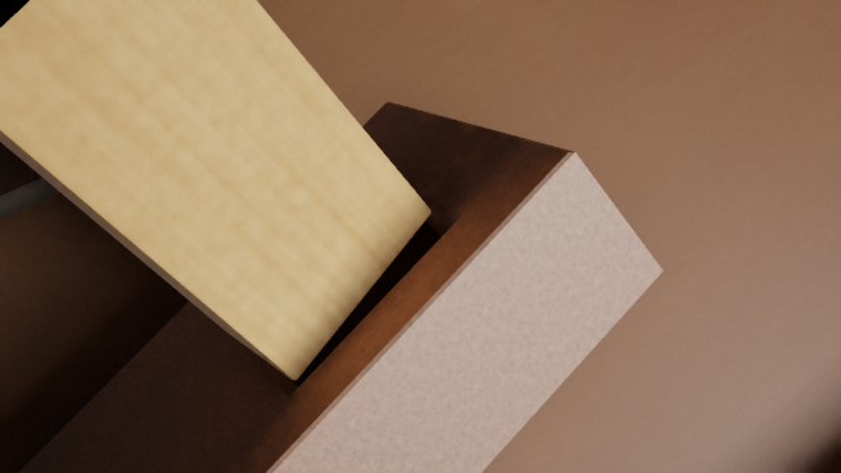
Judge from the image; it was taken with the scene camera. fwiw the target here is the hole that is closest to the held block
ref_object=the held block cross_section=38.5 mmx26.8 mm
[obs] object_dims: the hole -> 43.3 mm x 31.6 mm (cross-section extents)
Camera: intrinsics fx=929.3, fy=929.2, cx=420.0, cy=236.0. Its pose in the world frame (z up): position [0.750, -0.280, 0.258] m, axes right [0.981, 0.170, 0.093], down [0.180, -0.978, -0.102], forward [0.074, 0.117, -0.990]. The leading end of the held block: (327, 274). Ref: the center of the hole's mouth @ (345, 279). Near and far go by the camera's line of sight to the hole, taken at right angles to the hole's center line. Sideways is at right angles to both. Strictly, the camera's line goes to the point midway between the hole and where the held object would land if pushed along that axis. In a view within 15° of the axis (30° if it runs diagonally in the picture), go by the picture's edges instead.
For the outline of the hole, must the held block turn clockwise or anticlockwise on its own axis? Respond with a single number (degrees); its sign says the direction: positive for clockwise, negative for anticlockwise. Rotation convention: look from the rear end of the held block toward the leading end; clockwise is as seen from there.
7

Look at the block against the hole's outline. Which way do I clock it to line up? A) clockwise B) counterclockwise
A

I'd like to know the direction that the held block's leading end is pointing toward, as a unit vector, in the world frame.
[0.67, -0.44, -0.60]

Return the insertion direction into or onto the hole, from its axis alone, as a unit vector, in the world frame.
[0.74, -0.49, -0.47]

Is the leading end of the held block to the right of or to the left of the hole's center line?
left

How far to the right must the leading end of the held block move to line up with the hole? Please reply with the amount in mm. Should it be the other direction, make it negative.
2

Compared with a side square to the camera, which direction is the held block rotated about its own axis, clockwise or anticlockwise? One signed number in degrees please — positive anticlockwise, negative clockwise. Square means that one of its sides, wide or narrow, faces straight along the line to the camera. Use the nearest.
10

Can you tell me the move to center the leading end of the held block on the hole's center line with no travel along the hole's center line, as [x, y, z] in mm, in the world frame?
[0.9, 1.5, -0.2]

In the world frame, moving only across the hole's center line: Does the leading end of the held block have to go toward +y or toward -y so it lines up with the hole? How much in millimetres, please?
+y, 2 mm

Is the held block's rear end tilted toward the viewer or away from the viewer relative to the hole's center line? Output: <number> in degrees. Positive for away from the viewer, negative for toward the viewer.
-9

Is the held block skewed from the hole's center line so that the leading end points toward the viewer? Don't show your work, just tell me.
no

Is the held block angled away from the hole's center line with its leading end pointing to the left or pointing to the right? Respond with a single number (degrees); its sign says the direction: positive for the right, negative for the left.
0

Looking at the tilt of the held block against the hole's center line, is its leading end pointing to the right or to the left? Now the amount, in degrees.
0 degrees
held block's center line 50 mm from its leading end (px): (135, 83)
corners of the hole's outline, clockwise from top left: (392, 182), (462, 214), (288, 397), (241, 336)
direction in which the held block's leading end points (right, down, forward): [0.53, 0.61, 0.59]
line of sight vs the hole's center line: 64 degrees
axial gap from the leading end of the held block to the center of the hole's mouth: 3 mm
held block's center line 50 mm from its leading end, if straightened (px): (127, 74)
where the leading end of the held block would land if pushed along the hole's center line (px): (339, 286)
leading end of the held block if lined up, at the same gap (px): (333, 267)
